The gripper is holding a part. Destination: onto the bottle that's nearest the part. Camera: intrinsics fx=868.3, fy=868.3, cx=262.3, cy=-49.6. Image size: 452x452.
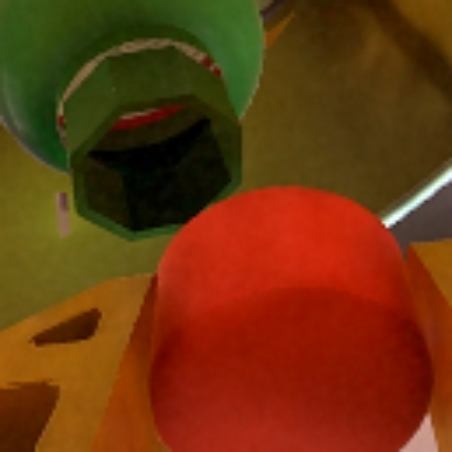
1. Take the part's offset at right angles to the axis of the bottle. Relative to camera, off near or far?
Far
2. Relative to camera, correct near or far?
Near
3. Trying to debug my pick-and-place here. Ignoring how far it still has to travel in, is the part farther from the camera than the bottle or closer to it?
Farther
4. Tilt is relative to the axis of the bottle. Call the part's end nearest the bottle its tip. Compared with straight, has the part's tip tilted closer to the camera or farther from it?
Farther from the camera.
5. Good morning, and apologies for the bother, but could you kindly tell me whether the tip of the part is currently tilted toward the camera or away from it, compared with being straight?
Away
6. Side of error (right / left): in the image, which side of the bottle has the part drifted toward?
Right
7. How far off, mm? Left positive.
-8.9 mm
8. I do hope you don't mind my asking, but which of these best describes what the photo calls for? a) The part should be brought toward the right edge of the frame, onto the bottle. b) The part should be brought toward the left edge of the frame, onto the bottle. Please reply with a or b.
b
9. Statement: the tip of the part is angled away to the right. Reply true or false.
true
